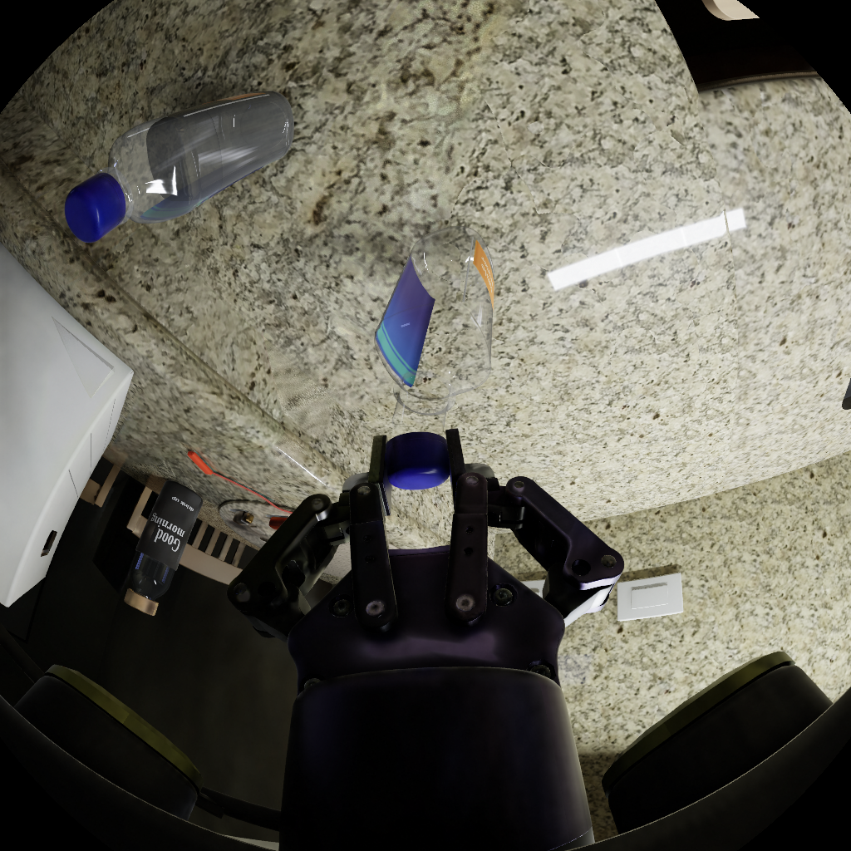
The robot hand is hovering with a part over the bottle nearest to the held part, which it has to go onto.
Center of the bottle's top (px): (423,397)
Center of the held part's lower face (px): (416,445)
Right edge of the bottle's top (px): (452,403)
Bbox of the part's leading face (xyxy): [385, 431, 447, 457]
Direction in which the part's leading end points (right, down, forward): [-0.08, -0.88, 0.46]
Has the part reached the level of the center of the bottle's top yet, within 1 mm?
No
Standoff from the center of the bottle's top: 24 mm
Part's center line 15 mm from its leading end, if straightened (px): (410,471)
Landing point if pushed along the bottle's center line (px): (423,408)
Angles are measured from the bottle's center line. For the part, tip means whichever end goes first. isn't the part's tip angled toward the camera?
yes
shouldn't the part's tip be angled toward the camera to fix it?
no
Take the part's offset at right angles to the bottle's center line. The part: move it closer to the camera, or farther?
Closer
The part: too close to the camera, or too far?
Too far
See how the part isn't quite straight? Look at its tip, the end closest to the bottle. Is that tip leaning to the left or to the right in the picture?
Left
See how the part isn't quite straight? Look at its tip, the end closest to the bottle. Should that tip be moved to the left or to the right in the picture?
Right
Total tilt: 17°
